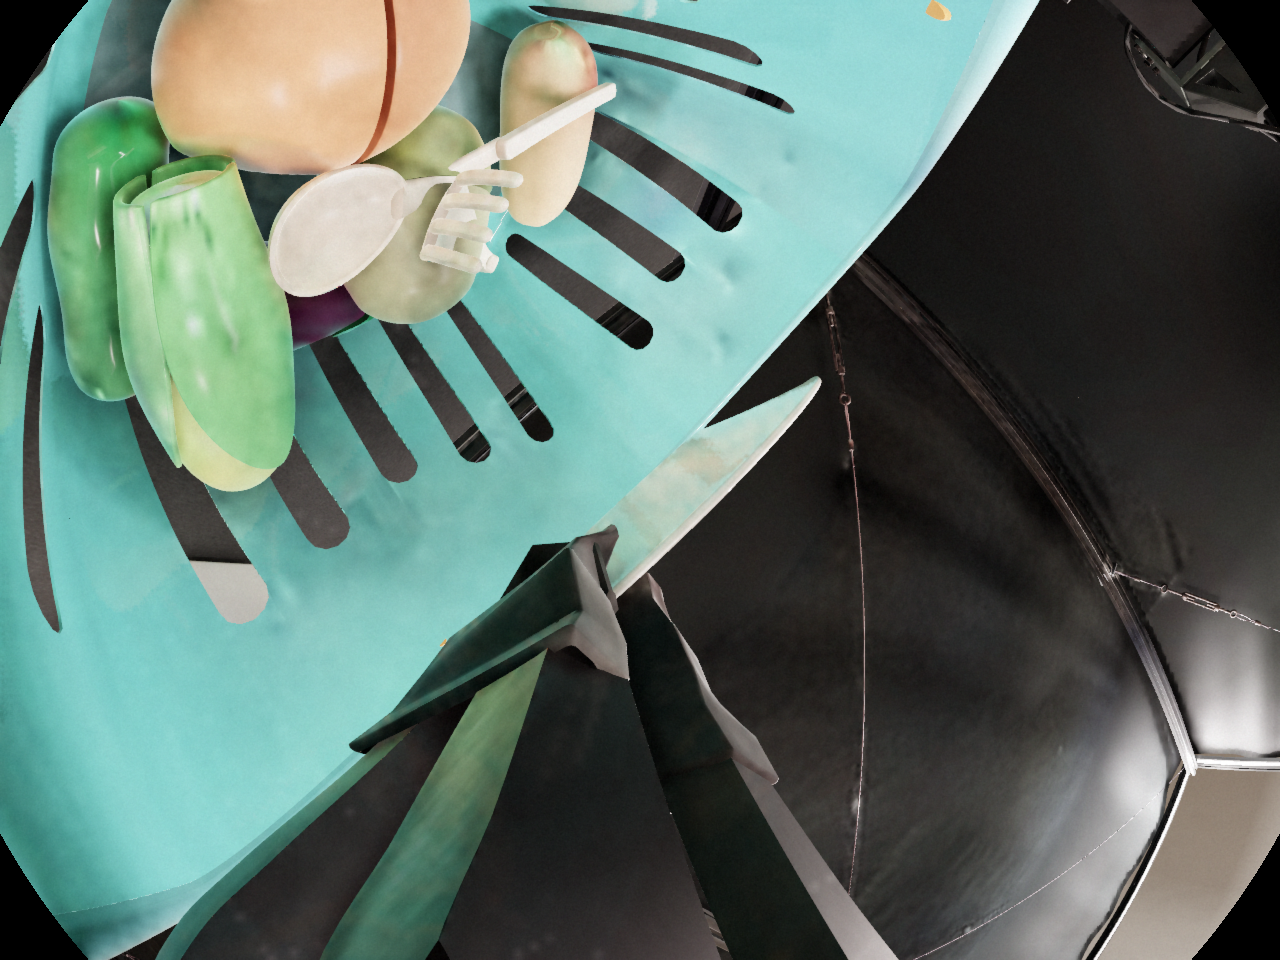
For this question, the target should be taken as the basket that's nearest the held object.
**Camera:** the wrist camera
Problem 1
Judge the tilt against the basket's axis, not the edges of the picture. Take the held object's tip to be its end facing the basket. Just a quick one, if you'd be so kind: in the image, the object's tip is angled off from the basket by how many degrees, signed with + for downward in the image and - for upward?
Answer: -3°
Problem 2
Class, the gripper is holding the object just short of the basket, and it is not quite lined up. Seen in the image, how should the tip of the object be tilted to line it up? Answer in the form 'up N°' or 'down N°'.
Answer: down 3°
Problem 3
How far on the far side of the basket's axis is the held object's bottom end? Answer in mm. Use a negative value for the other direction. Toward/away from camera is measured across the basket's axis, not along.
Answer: 7.6
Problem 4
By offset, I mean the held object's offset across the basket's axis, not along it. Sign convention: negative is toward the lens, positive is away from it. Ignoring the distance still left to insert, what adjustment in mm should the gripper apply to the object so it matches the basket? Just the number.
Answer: -7.6
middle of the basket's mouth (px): (657, 415)
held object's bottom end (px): (619, 507)
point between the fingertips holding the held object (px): (585, 584)
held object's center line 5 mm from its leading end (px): (635, 524)
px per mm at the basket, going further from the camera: 0.7
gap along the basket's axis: 6.9 mm
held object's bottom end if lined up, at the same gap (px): (682, 438)
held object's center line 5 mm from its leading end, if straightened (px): (636, 523)
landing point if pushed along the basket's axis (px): (596, 485)
